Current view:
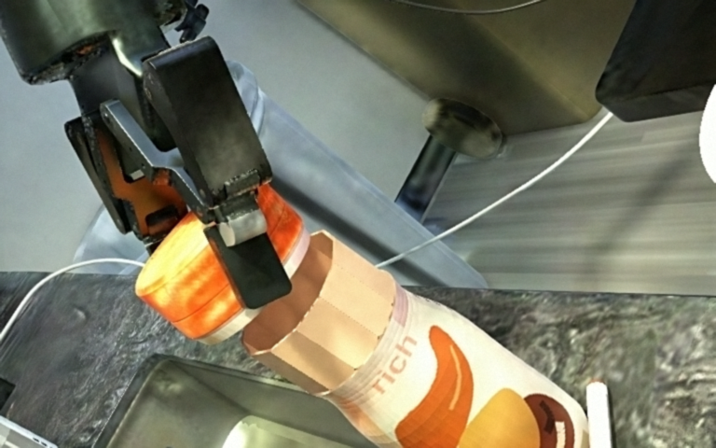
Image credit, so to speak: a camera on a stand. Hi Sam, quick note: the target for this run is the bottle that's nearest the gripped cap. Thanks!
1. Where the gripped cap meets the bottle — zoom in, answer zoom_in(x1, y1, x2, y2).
zoom_in(100, 130, 390, 420)
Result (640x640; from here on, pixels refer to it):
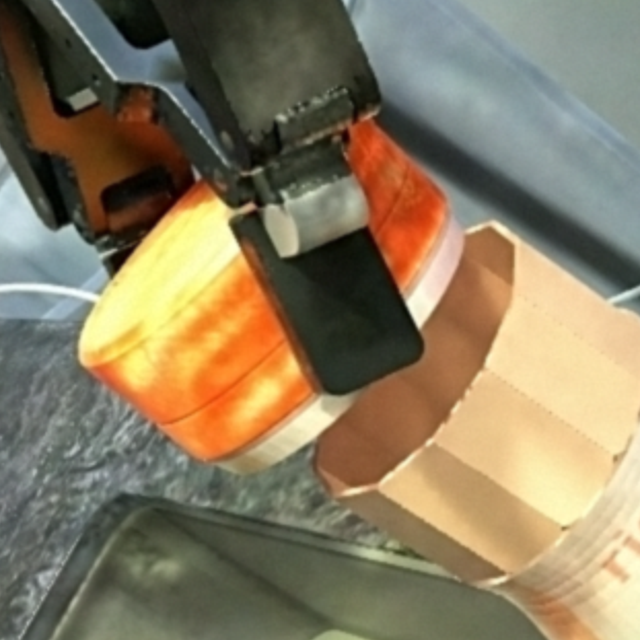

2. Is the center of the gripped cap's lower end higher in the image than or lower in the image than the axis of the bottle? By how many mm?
lower, 6.1 mm

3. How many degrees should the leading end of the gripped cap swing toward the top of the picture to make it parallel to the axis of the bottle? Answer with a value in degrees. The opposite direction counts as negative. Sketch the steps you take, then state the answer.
Leading end at [344, 346]
30 mm back along its center line: [235, 245]
If it were straight, that would be at [224, 266]
The difference has a component of 23.9 px toward the top of the picture
At about 5.17 px/mm, that's 23.9 / 5.17 = 4.6 mm
Its tail end leans asin(4.6 / 30) = 9° that way, so its leading end points toward the bottom of the picture
So: 9

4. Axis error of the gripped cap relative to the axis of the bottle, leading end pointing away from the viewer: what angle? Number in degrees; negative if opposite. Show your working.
If it were straight, the gripped cap would be seen about 69° from end-on
It's seen about 75° from end-on
Its tail end leans 75 - 69 = 6° away from the viewer, so its leading end points toward the viewer
So: -6

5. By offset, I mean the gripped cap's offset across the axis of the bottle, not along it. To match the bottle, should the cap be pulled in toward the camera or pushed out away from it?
Pulled in

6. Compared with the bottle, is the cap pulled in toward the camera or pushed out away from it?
Pushed out

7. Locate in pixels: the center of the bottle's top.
[414, 356]

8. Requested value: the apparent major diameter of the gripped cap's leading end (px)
338 px

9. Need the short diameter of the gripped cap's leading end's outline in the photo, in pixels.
88 px

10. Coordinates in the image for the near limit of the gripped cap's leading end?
[385, 371]

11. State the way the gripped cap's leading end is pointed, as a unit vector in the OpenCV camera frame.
[0.68, 0.67, 0.29]

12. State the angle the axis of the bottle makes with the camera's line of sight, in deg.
67°

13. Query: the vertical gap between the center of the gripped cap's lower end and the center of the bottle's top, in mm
12.9 mm

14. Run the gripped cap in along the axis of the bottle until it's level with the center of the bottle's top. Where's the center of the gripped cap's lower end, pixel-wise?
[394, 379]

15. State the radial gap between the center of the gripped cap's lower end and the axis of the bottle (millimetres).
6.4 mm
